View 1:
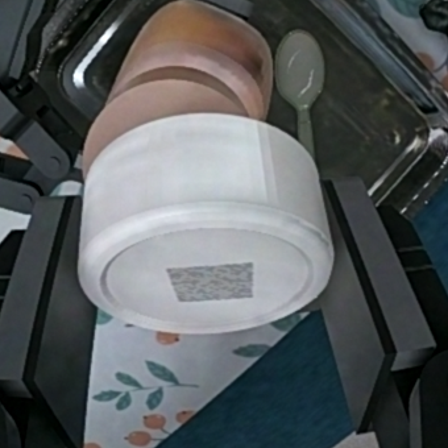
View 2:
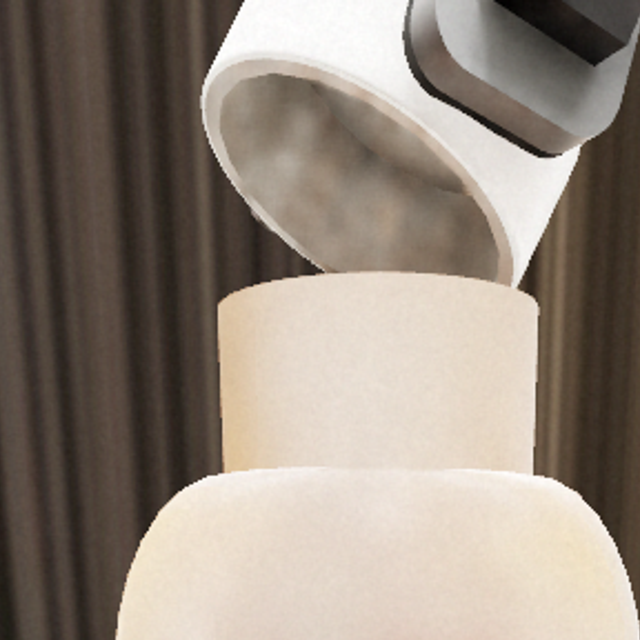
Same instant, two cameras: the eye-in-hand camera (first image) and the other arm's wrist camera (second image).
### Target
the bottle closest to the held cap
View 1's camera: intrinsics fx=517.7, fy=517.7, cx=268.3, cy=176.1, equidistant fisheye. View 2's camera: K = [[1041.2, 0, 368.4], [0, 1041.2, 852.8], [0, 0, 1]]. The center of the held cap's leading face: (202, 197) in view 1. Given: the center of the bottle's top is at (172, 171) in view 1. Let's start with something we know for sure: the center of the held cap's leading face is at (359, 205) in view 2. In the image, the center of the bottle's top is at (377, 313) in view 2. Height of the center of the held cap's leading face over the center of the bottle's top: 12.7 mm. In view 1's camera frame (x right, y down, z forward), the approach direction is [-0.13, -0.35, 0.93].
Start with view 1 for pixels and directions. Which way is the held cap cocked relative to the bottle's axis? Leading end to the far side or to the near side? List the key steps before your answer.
Leading end at (202, 197)
10 mm back along its center line: (205, 245)
If it were straight, that would be at (203, 221)
The difference has a component of 27.5 px to the far side
At about 5.52 px/mm, that's 27.5 / 5.52 = 5.0 mm
Its rear end leans asin(5.0 / 10) = 30° that way, so its leading end points to the near side
Answer: Near side

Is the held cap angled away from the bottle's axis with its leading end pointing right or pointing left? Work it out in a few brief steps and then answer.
Leading end at (202, 197)
10 mm back along its center line: (205, 245)
If it were straight, that would be at (203, 221)
The difference has a component of 3.3 px right
At about 6.17 px/mm, that's 3.3 / 6.17 = 0.5 mm
Its rear end leans asin(0.5 / 10) = 3° that way, so its leading end points left
Answer: Left
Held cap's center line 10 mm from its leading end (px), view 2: (397, 127)
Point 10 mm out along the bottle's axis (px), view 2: (376, 216)
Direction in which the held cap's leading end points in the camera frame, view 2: [-0.45, 0.89, 0.03]
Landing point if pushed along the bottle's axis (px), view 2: (360, 324)
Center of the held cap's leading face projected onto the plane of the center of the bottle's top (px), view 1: (201, 172)

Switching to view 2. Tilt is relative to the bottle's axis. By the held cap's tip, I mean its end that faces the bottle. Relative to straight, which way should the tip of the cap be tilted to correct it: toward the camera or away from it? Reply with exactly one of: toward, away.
away

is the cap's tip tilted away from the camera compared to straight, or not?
no
